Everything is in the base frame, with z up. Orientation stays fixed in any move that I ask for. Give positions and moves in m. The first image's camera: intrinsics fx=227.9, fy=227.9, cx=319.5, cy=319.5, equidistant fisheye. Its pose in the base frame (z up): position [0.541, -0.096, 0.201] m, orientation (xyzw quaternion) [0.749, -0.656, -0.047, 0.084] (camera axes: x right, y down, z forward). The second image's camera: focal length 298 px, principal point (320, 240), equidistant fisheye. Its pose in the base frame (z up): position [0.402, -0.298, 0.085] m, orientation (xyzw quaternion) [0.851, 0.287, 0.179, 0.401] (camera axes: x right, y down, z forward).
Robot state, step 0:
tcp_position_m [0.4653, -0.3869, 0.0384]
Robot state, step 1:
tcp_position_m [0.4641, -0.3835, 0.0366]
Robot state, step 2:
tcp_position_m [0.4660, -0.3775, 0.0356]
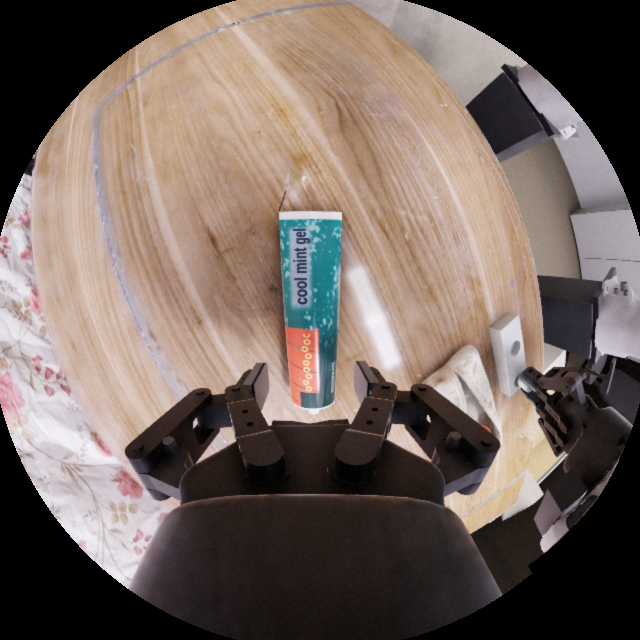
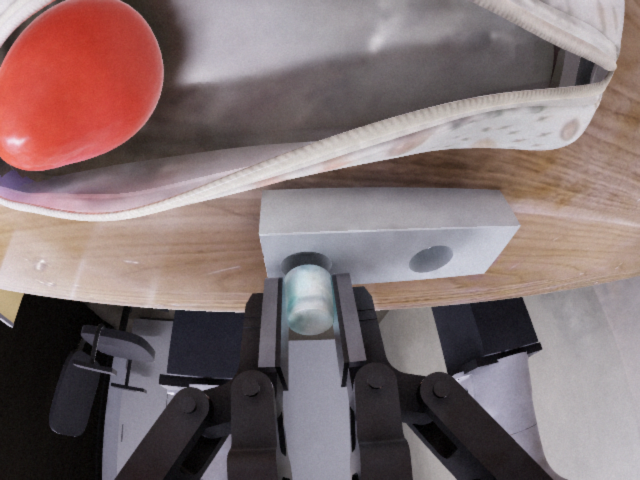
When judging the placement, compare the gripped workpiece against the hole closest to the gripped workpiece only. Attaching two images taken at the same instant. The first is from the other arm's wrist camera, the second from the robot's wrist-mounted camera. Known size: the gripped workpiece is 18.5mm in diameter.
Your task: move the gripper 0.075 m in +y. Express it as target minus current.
[0.0000, 0.0750, 0.0000]
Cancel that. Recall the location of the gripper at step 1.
[0.4641, -0.3835, 0.0366]
